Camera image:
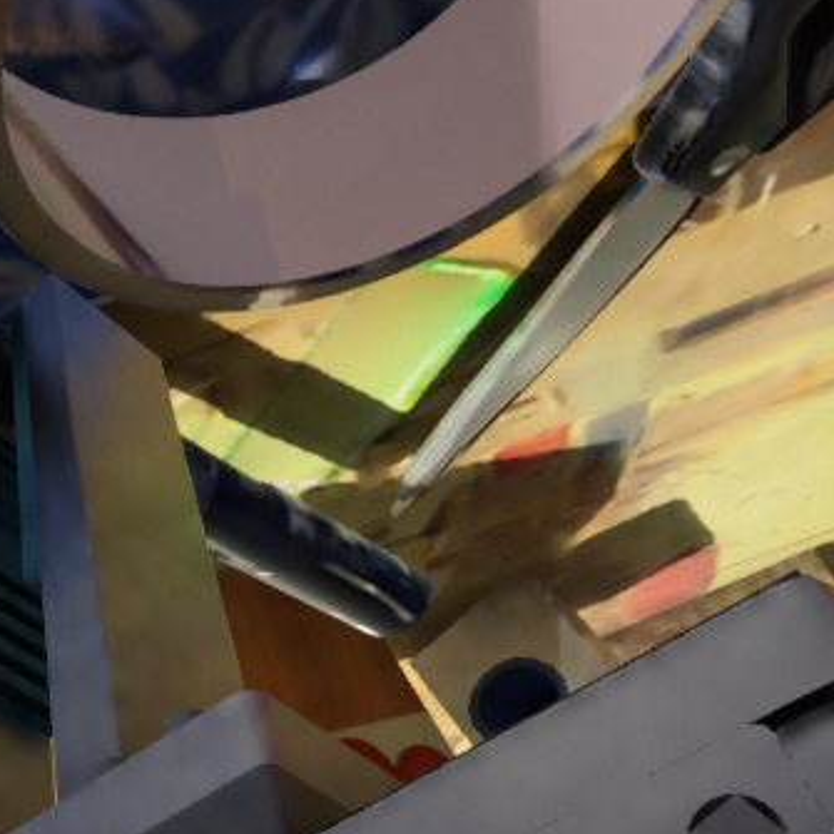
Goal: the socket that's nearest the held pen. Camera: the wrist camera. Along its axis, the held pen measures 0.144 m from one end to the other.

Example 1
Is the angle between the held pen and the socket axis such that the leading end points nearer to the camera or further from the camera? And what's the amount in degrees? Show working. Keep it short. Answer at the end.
Leading end at [399, 604]
50 mm back along its center line: [251, 520]
If it were straight, that would be at [280, 536]
The difference has a component of 34.3 px further from the camera
At about 5.31 px/mm, that's 34.3 / 5.31 = 6.5 mm
Its rear end leans asin(6.5 / 50) = 7° that way, so its leading end points nearer to the camera
=> 7° nearer
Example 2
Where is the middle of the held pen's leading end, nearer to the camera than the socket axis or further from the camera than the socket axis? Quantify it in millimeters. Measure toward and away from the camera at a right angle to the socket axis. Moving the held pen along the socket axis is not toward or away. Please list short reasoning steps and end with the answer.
Leading end at [399, 604], socket at [517, 702]
Gap along the axis ≈ 85.6 mm
Pushed straight in, it lands at [538, 684]
Its miss has a component of 11.1 px nearer to the camera
Scale that way ≈ 4.41 px/mm
Offset = 11.1 / 4.41 = 2.5 mm
=> 2.5 mm nearer
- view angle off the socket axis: 19°
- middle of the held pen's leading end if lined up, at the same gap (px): [374, 626]
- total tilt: 7°
